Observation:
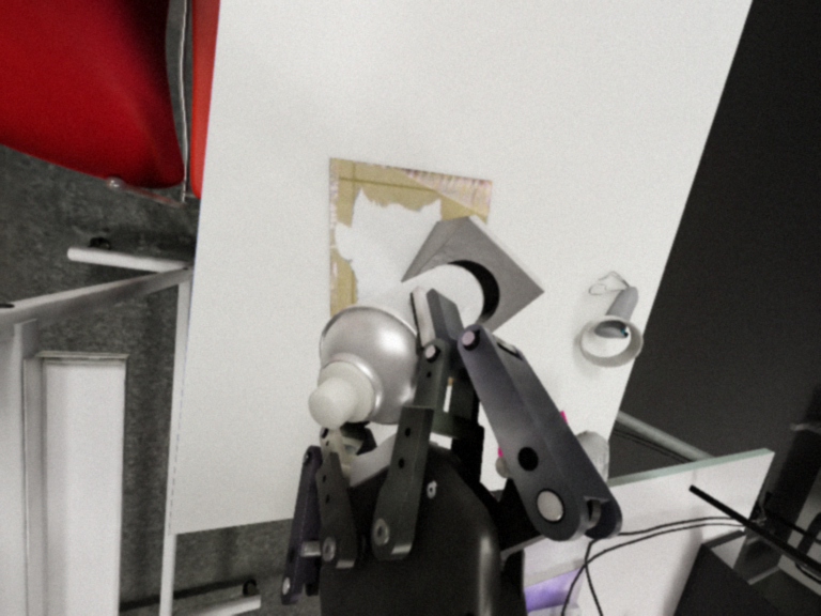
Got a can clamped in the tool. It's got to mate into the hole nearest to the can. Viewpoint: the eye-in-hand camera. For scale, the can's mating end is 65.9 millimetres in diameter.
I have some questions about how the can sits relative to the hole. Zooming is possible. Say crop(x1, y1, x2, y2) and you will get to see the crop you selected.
crop(200, 180, 570, 550)
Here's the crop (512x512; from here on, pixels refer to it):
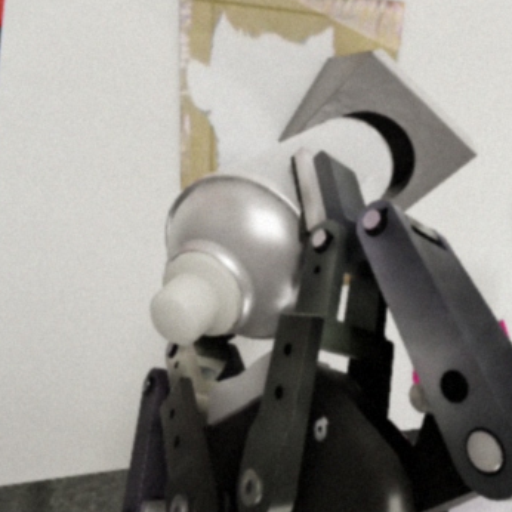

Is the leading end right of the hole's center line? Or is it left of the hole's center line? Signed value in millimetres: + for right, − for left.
-12.7

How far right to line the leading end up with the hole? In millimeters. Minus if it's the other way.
12.7

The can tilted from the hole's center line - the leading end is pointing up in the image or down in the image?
down

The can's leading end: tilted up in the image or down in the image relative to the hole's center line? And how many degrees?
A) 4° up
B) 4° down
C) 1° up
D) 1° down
B

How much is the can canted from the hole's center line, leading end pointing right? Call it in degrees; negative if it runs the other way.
3

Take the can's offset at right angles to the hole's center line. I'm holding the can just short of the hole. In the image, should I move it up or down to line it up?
up

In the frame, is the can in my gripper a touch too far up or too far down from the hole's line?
down
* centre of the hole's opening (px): (363, 159)
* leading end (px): (343, 164)
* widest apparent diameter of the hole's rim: 99 px
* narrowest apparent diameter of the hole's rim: 92 px
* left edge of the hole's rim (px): (316, 155)
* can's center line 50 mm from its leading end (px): (320, 185)
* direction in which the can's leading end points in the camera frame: [0.38, -0.27, 0.88]
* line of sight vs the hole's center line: 20°

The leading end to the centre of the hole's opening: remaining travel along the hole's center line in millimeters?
Can't tell exactly from this far: probably 0 to 15 mm. A closer look would help.
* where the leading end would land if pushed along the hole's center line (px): (345, 162)
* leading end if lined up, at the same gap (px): (362, 161)
